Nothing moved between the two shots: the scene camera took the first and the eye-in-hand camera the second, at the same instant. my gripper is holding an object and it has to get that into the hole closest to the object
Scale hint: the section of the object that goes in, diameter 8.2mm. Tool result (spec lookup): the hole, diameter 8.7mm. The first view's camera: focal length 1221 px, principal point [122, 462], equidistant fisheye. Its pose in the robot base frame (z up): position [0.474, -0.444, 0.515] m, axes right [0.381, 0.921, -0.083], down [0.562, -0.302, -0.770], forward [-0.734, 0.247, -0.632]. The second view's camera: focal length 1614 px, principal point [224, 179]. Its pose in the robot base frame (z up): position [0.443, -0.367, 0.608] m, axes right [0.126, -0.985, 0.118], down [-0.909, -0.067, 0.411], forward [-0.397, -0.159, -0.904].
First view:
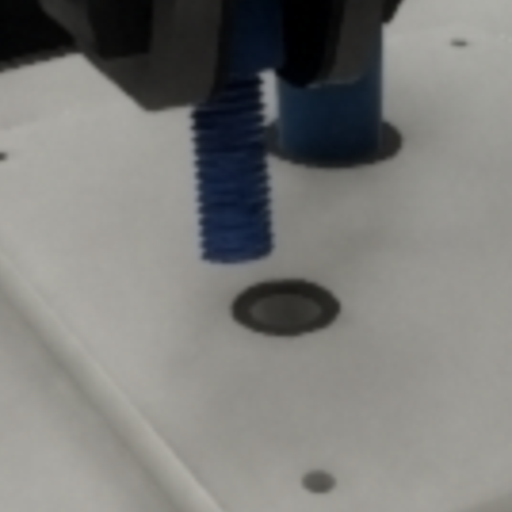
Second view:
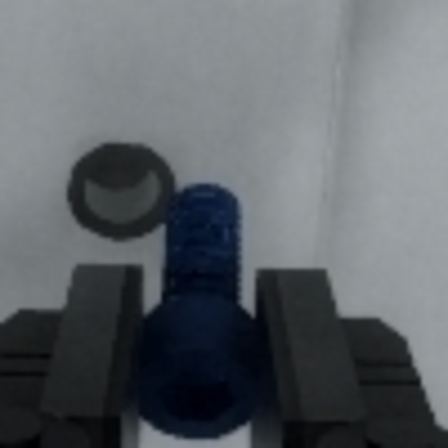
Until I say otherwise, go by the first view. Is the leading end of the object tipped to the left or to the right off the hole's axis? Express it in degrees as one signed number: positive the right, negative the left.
+2
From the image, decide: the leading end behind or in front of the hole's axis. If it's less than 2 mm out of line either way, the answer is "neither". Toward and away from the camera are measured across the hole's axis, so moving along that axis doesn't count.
In front
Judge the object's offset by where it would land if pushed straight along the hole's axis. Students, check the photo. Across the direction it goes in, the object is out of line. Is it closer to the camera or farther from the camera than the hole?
Closer
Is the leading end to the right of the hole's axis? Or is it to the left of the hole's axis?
Left
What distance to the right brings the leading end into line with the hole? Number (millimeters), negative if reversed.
+5.4
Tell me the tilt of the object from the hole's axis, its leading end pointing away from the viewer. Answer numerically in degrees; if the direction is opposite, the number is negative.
-16
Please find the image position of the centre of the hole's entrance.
[285, 306]
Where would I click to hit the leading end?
[237, 255]
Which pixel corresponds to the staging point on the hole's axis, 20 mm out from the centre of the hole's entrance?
[283, 155]
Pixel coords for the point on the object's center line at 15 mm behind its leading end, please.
[228, 120]
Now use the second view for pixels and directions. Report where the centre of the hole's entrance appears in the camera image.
[122, 192]
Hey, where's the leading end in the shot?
[203, 208]
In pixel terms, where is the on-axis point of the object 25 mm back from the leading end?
[196, 370]
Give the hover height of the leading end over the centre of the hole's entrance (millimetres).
11.3 mm
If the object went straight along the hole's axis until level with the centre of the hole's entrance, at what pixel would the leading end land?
[193, 167]
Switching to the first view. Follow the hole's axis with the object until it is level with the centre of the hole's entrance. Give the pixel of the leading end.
[240, 339]
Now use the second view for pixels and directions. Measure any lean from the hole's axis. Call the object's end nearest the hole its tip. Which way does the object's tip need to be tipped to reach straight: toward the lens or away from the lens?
Away from the lens, by 13°.
